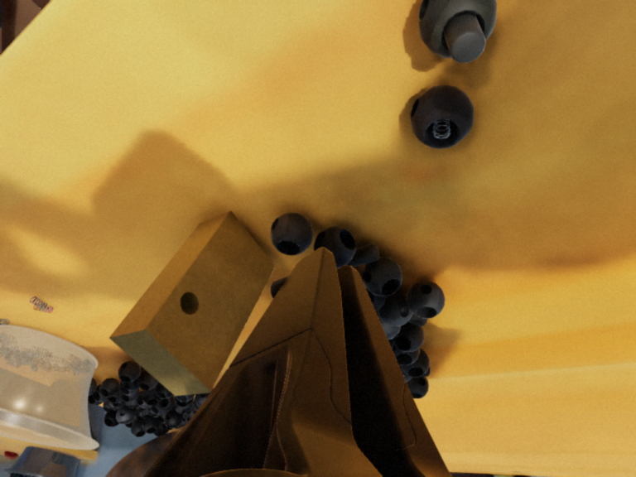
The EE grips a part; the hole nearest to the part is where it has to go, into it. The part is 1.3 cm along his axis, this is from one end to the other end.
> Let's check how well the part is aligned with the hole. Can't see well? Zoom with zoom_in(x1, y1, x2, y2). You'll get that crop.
zoom_in(130, 240, 300, 410)
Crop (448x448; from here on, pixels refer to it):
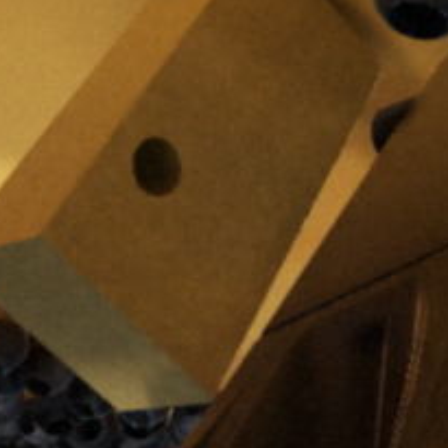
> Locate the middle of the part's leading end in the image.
(390, 139)
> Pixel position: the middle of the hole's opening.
(157, 166)
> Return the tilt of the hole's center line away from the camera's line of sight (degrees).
40°
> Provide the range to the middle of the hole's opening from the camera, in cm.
16.7 cm
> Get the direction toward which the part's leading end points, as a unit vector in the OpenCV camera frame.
[-0.82, 0.34, 0.46]
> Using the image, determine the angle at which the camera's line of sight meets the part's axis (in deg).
55°
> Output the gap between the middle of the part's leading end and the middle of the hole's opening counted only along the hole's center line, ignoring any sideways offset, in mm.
44 mm
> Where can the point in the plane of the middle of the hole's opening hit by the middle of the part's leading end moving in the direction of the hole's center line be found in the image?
(142, 199)
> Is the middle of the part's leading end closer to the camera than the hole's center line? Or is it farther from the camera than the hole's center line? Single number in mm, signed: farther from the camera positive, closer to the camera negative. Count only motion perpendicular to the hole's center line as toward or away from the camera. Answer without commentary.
-4
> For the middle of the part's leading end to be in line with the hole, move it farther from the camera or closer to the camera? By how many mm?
farther, 4 mm
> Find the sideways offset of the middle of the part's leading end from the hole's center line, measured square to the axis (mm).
5 mm
